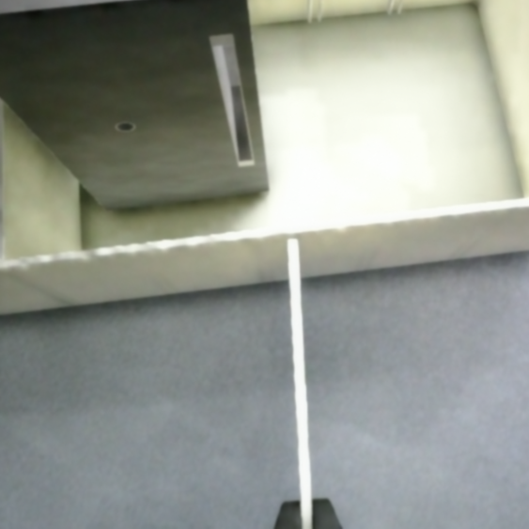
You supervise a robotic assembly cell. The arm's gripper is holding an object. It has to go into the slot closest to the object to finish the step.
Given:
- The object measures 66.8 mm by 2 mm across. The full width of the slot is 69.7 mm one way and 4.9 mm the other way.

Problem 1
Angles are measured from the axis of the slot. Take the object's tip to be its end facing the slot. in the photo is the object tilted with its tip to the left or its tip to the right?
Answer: right
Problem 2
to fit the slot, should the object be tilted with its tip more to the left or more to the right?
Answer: left
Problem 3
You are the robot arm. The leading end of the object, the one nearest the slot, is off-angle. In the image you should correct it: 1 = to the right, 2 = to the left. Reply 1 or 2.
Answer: 2
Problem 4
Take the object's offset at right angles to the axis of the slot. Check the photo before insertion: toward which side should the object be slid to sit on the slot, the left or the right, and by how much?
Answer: The left, 11 mm
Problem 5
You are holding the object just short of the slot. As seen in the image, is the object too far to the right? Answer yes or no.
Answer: Yes
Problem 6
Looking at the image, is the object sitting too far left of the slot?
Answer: No
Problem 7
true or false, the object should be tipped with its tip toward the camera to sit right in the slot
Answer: false
